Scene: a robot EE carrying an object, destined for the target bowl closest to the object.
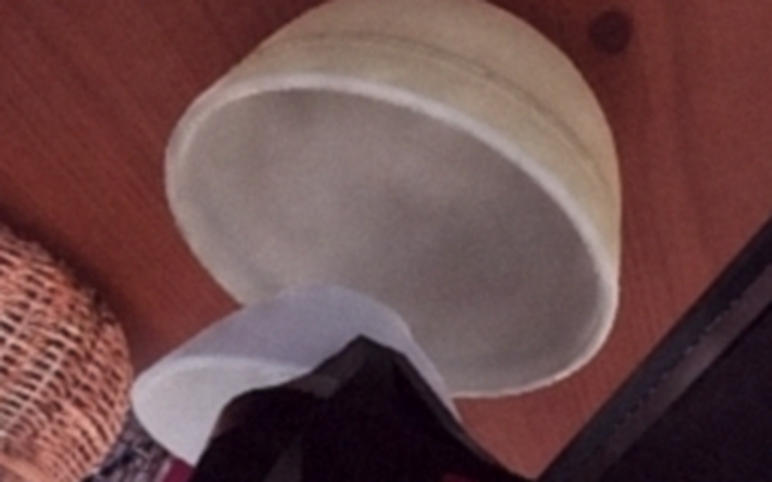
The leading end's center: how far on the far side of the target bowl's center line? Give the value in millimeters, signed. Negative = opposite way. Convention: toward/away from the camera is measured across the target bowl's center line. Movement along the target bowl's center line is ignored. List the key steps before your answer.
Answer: Leading end at [339, 329], target bowl at [369, 270]
Gap along the axis ≈ 9.1 mm
Pushed straight in, it lands at [351, 303]
Its miss has a component of 36.7 px farther from the camera
Scale that way ≈ 2.03 px/mm
Offset = 36.7 / 2.03 = 18.1 mm
Answer: 18.1

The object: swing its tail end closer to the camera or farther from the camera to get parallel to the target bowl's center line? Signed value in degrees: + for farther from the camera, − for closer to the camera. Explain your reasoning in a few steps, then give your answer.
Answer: Leading end at [339, 329]
10 mm back along its center line: [329, 360]
If it were straight, that would be at [324, 359]
The difference has a component of 0.9 px closer to the camera
At about 1.65 px/mm, that's 0.9 / 1.65 = 0.5 mm
Its tail end leans asin(0.5 / 10) = 3° that way, so its leading end points farther from the camera
Answer: 3

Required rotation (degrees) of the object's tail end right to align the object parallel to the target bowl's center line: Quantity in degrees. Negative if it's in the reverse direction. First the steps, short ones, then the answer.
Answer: Leading end at [339, 329]
10 mm back along its center line: [329, 360]
If it were straight, that would be at [324, 359]
The difference has a component of 5.0 px right
At about 3.8 px/mm, that's 5.0 / 3.8 = 1.3 mm
Its tail end leans asin(1.3 / 10) = 7° that way, so its leading end points left
Answer: -7
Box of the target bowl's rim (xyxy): [175, 89, 599, 391]
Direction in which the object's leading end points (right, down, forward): [0.28, -0.84, 0.47]
